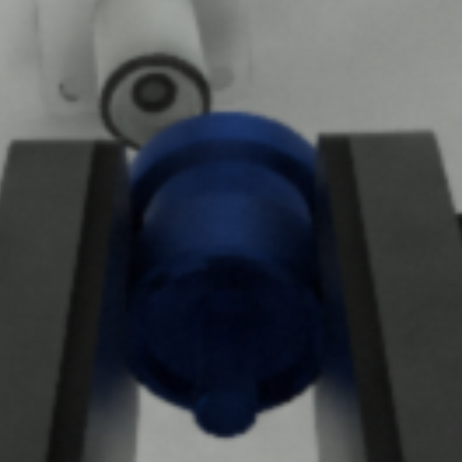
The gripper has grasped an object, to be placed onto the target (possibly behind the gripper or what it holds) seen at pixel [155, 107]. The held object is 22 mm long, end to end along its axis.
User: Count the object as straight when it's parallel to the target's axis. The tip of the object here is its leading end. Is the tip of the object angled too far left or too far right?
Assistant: Too far right
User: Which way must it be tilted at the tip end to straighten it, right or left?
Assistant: left
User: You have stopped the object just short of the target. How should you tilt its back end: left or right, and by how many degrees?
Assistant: Right, 6°
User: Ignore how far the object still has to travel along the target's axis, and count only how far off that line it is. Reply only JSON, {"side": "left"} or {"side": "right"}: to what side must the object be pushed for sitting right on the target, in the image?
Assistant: {"side": "left"}
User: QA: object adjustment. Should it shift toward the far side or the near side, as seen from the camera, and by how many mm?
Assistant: Near side, 1 mm
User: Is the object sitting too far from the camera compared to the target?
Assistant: Yes
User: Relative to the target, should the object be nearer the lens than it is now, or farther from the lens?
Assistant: Nearer
